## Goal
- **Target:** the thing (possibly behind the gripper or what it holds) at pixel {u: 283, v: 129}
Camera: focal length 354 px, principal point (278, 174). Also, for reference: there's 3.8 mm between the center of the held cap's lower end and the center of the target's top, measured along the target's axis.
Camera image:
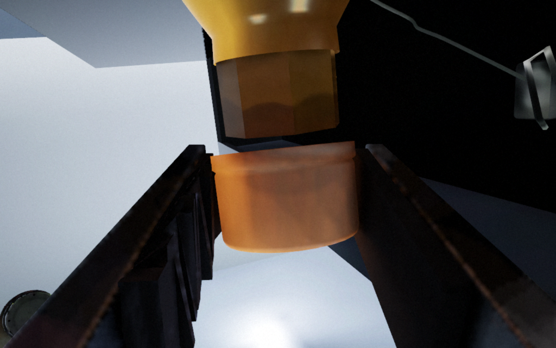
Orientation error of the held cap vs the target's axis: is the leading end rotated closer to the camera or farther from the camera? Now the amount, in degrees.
9.6° farther

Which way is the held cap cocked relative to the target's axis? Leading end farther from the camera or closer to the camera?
farther

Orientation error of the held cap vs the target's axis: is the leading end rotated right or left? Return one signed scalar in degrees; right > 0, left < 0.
-0.4
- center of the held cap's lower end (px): (282, 148)
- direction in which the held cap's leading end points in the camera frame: [-0.11, -0.99, -0.06]
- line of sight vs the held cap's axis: 89.4°
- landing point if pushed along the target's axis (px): (280, 131)
